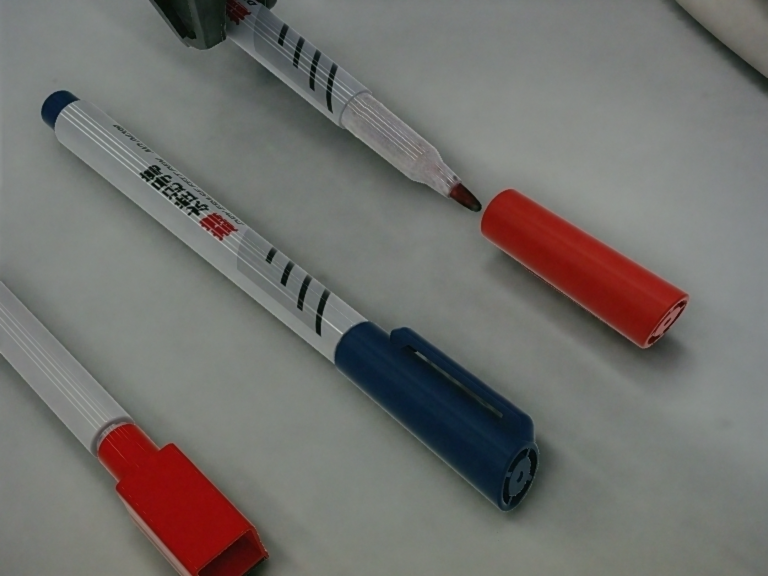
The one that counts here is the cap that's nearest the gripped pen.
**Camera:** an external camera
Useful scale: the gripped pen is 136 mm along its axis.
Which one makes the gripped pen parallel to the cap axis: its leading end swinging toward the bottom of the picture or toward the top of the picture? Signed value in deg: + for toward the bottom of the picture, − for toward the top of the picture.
-5.4
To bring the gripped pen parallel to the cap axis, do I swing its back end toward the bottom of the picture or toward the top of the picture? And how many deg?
5.4° down
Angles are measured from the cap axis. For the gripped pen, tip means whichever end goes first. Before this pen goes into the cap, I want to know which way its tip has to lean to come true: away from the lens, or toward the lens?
Toward the lens
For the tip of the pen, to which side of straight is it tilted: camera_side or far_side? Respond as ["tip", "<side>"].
["tip", "far_side"]
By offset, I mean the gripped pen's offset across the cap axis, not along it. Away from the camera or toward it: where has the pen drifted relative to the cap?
Away from it
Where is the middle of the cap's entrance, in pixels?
(499,213)
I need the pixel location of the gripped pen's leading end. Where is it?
(480,209)
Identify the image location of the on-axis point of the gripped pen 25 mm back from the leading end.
(393,139)
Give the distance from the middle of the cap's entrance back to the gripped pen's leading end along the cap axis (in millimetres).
9.3
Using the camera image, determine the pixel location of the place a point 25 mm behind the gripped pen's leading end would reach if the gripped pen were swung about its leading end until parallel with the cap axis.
(396,155)
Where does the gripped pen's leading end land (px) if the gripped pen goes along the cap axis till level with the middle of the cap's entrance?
(513,231)
